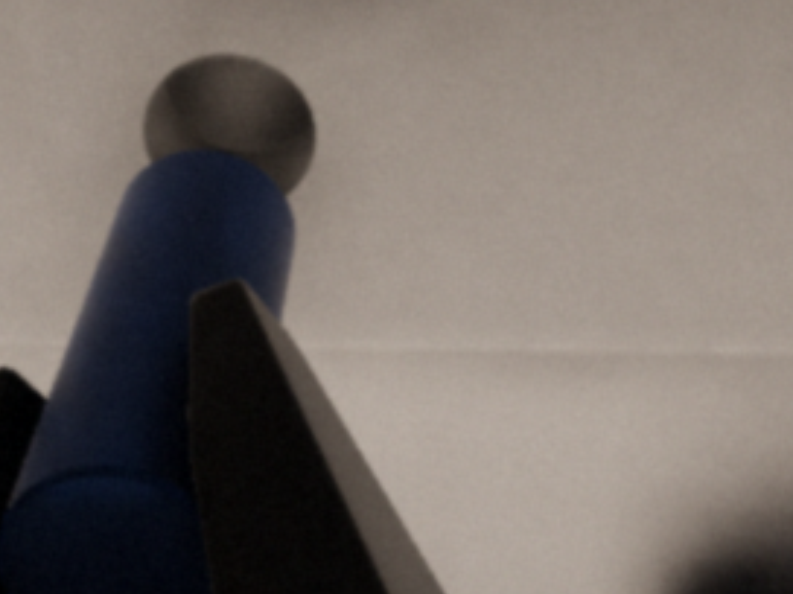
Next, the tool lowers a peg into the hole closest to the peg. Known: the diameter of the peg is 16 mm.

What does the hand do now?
It's lined up and straight, so push it straight in.

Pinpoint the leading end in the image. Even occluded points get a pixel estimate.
(206, 228)

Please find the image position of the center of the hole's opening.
(229, 134)

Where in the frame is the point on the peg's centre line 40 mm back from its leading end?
(135, 490)

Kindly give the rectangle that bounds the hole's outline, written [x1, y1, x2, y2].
[145, 55, 314, 210]

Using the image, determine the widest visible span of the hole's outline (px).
172 px

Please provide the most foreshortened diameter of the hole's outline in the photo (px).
153 px

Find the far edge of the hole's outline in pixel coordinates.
(208, 207)

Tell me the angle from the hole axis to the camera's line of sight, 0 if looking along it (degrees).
26 deg

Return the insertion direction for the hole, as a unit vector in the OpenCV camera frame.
[0.15, -0.42, 0.90]

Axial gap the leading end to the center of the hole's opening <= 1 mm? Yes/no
no

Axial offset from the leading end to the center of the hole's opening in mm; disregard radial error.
19.9 mm

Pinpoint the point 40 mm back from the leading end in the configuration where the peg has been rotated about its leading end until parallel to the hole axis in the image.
(132, 492)

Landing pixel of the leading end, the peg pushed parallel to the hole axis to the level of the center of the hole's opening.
(232, 134)
